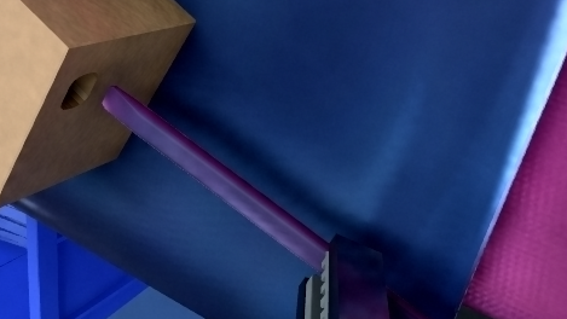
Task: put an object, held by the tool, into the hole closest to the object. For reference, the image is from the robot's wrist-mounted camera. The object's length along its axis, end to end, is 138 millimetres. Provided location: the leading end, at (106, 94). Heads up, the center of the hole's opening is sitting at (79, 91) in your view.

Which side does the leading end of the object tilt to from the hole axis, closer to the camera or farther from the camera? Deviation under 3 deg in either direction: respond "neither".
neither
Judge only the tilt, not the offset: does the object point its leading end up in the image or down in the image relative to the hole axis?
down
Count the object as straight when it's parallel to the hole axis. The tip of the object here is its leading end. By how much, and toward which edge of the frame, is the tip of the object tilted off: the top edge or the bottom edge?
7° toward the bottom edge
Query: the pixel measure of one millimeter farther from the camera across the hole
1.8
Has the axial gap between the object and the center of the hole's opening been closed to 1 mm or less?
no
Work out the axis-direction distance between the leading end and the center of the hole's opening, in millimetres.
4.7
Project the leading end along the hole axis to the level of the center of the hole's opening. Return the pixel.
(94, 82)
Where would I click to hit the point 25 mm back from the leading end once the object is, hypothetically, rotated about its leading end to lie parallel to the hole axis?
(174, 161)
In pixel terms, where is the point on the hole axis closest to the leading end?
(92, 103)
